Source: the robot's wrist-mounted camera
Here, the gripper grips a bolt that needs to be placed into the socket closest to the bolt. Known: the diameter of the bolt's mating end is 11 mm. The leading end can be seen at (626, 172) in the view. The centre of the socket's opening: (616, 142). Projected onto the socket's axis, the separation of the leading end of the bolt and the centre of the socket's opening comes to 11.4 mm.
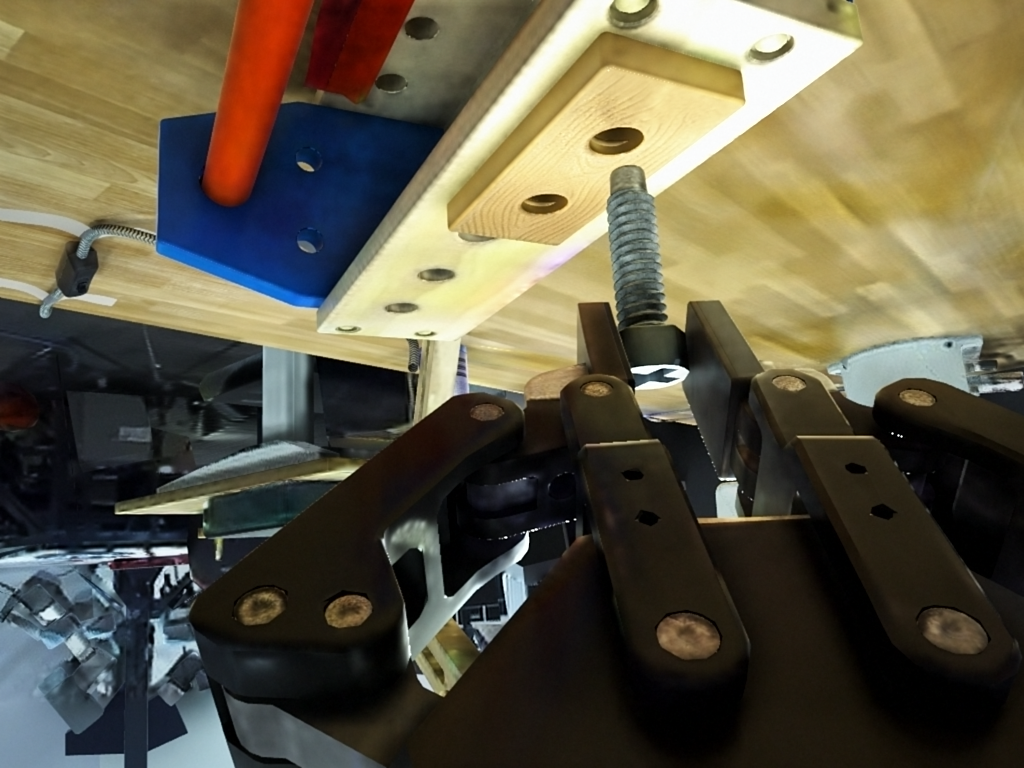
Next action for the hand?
Tilt the bolt's rear end 3 deg away from the camera, pivoting on its leading end. Move the bolt 2 mm left and 6 mm away from the camera. Then guide it straight in.
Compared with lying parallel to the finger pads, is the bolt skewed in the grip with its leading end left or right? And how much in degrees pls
left, 1 deg
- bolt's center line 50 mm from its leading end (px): (648, 374)
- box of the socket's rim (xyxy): [589, 127, 644, 156]
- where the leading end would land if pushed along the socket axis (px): (621, 129)
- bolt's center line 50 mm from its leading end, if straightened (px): (650, 377)
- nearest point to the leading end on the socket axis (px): (621, 184)
